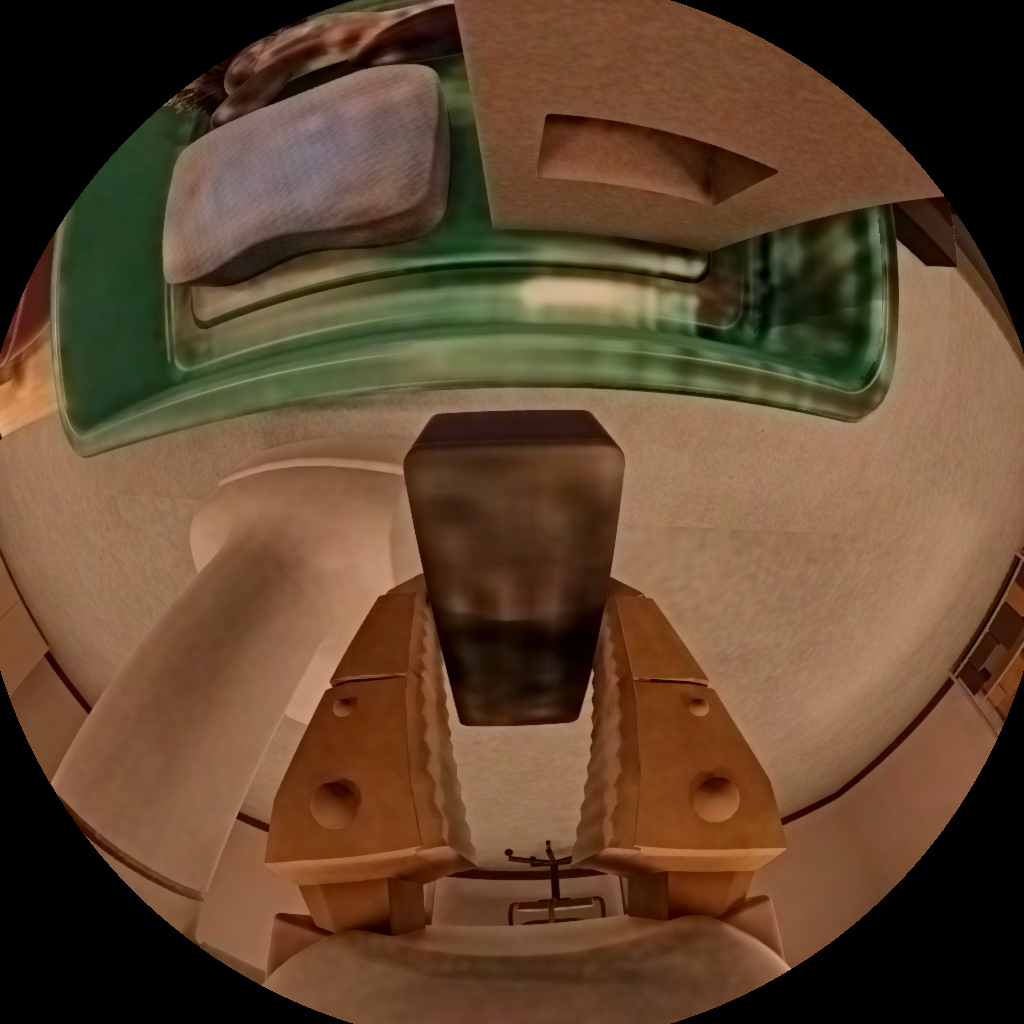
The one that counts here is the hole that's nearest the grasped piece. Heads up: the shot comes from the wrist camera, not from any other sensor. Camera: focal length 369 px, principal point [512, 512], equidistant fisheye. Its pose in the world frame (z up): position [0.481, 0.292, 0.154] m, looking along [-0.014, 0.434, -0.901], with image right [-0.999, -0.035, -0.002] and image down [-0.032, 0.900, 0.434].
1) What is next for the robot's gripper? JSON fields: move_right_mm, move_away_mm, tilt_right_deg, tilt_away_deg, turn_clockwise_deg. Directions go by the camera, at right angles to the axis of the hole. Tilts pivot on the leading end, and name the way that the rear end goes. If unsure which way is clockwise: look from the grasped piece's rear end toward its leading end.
{"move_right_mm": 32.6, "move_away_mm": -2.8, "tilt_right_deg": 0, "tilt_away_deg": -5, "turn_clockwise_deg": -1}
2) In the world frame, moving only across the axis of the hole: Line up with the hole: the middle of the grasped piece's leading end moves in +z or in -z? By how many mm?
+z, 8.6 mm
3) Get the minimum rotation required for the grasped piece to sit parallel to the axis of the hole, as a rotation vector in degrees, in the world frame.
[5, 0, -1]
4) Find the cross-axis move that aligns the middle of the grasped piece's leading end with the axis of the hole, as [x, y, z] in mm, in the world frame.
[-31.6, -1.1, 8.6]
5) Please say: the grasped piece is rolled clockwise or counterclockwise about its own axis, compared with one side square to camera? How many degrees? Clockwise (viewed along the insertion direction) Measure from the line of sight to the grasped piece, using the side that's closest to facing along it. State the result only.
Clockwise, 1°
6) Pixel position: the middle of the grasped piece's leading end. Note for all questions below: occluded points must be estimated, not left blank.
[512, 425]
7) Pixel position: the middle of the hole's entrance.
[650, 163]
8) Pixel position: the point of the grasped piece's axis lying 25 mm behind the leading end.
[514, 511]
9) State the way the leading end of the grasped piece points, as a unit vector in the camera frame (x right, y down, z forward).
[-0.02, -0.86, -0.51]
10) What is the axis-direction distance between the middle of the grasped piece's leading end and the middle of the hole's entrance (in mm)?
68.1 mm
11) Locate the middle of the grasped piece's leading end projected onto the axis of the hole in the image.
[645, 436]
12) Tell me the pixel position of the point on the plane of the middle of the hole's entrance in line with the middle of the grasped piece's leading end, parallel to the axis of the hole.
[512, 165]
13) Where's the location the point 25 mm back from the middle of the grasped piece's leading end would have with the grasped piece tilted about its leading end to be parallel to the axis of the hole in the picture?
[512, 515]
